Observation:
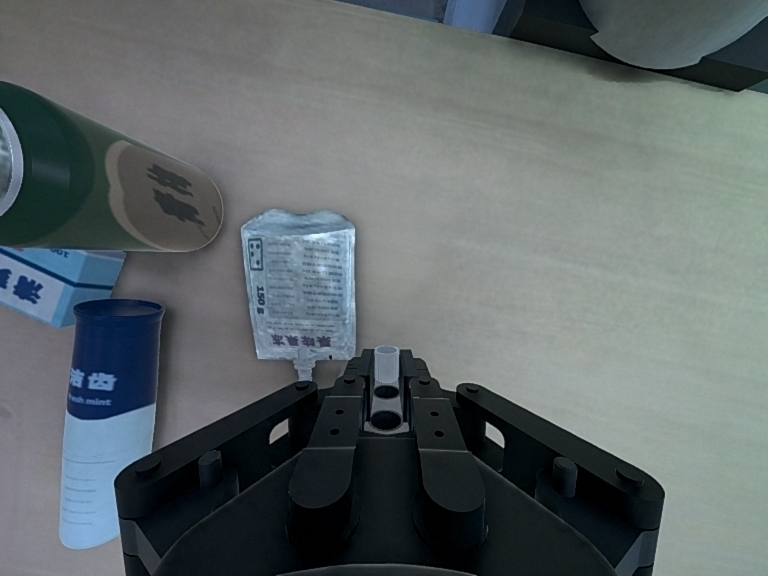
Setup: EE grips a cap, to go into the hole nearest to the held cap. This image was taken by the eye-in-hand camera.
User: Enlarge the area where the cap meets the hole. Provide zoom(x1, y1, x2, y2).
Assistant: zoom(310, 320, 440, 450)
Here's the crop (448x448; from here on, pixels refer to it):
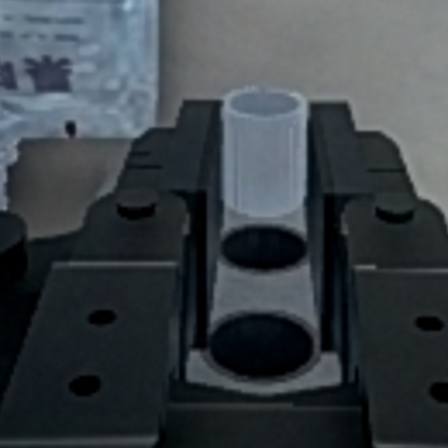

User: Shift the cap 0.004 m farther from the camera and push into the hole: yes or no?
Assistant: No. That move goes the wrong way. Move the cap 0.004 m closer to the camera. Then slide it straight in.
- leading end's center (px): (263, 201)
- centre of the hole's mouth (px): (261, 344)
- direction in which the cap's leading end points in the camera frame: [-0.01, 0.99, 0.12]
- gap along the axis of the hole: 0.023 m
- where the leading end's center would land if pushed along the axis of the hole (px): (261, 331)
